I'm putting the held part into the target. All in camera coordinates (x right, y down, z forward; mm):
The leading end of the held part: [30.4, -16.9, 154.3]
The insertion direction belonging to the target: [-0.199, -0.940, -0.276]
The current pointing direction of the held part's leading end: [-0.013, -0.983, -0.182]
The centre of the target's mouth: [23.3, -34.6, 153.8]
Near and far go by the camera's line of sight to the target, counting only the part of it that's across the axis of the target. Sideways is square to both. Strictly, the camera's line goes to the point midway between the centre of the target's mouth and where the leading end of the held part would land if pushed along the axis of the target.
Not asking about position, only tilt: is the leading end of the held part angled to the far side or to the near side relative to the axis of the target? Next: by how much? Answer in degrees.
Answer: far side, 7 degrees
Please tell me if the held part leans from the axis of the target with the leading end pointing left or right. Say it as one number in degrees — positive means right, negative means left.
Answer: 10
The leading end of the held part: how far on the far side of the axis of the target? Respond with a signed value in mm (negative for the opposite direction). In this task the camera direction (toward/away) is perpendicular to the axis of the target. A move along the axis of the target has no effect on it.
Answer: -3.9
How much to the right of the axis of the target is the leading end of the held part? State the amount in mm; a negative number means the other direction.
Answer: 4.1
